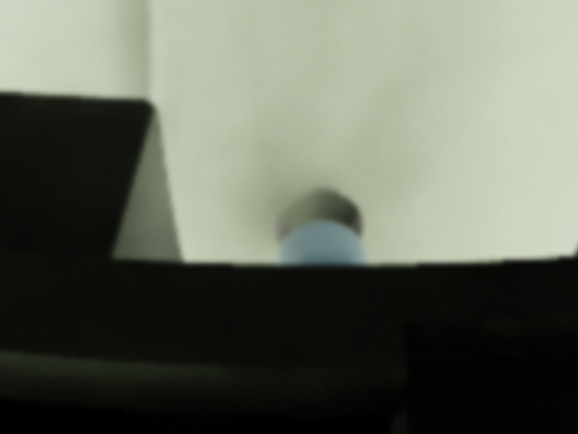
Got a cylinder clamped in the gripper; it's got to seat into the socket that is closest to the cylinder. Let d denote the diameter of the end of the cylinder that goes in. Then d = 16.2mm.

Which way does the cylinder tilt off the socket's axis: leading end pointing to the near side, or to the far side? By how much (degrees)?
8° to the far side
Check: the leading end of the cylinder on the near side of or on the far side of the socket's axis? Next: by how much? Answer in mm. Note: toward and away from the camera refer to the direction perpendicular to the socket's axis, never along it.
0.2 mm to the near side
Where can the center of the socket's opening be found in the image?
(318, 228)
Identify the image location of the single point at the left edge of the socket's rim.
(274, 229)
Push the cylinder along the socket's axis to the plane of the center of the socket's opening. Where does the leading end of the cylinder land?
(320, 227)
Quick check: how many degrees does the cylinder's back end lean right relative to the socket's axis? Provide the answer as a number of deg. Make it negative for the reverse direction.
1
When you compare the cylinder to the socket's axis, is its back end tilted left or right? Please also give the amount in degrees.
1° right
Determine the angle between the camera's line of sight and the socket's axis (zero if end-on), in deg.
22
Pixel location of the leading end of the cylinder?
(321, 261)
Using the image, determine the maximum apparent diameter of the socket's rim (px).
88
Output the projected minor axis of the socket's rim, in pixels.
78
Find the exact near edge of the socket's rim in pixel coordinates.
(317, 188)
